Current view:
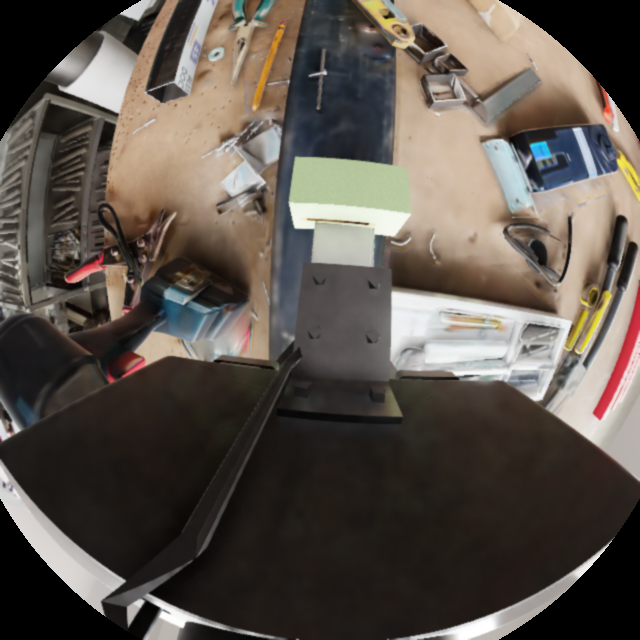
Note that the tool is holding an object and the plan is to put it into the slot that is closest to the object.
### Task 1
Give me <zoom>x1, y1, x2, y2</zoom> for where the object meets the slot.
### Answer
<zoom>270, 170, 420, 320</zoom>
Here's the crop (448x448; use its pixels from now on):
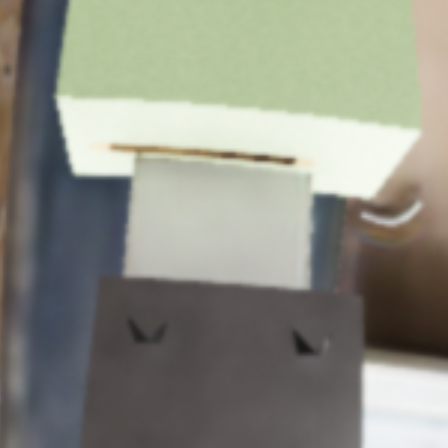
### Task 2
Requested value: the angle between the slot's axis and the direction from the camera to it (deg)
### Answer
64 degrees
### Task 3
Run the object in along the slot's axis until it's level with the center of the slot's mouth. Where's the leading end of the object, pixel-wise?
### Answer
[223, 157]
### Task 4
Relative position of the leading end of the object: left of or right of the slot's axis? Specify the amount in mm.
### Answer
right, 5 mm
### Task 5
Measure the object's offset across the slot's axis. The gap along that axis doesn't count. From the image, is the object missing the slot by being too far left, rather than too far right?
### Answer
No
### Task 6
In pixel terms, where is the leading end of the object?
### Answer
[223, 161]
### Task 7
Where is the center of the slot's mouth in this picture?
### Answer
[203, 153]
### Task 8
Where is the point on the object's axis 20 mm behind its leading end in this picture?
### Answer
[219, 245]
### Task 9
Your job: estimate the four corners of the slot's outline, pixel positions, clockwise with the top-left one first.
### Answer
[108, 144], [297, 158], [294, 164], [109, 150]
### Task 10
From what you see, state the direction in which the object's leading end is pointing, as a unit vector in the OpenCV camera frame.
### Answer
[0.07, -1.00, 0.02]
